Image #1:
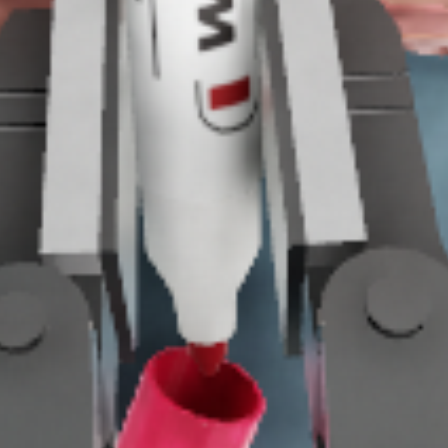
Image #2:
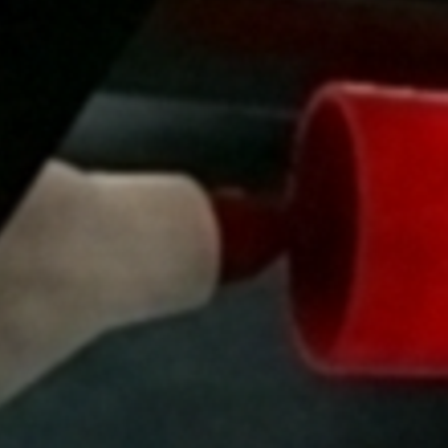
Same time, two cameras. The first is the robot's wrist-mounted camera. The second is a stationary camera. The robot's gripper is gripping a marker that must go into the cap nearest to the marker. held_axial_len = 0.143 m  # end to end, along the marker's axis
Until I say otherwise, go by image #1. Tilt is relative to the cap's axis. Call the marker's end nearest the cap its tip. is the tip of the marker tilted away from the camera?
yes
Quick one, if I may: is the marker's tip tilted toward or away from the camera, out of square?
Away
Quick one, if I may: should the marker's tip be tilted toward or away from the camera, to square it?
Toward
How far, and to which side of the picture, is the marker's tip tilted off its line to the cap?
20° to the right
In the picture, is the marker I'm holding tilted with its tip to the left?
No
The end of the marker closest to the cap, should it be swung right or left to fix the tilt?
It should be swung left.
